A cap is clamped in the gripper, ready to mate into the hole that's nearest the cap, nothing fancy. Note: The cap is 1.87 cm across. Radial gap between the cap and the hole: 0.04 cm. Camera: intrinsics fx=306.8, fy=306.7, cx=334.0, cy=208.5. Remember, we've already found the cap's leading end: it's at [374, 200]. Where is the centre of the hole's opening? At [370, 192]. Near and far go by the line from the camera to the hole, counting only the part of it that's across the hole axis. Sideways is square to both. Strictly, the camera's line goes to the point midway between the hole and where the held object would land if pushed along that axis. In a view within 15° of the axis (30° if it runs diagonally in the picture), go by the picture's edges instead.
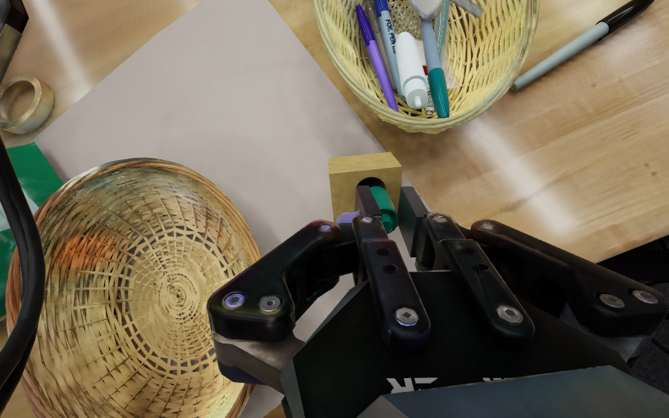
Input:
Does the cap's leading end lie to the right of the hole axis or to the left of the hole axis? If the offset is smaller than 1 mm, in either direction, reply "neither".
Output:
neither
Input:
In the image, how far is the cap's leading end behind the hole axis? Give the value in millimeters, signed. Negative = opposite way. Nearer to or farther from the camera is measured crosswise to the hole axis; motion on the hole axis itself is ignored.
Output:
6.2
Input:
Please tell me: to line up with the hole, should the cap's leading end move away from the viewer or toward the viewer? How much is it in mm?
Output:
6.2 mm toward
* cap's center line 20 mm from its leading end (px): [380, 213]
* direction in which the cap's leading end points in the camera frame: [-0.04, -0.41, 0.91]
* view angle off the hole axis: 23°
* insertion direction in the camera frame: [-0.03, -0.42, 0.91]
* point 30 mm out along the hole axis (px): [378, 212]
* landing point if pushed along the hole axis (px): [374, 200]
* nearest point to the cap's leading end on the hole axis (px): [370, 192]
